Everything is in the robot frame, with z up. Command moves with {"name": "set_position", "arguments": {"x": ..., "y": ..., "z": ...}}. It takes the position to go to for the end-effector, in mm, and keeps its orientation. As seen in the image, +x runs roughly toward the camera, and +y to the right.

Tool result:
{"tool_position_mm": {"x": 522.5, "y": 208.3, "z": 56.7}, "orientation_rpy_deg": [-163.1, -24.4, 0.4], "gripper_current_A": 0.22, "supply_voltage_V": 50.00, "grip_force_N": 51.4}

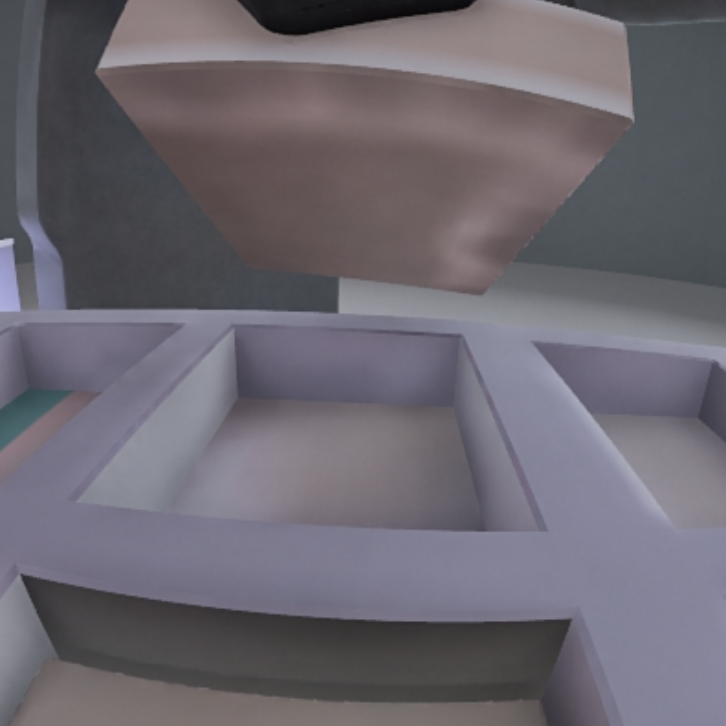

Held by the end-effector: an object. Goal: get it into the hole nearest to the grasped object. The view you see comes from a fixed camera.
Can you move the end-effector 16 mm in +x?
{"name": "set_position", "arguments": {"x": 538.5, "y": 208.3, "z": 56.7}}
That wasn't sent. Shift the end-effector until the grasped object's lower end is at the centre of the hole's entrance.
{"name": "set_position", "arguments": {"x": 518.1, "y": 204.7, "z": 34.9}}
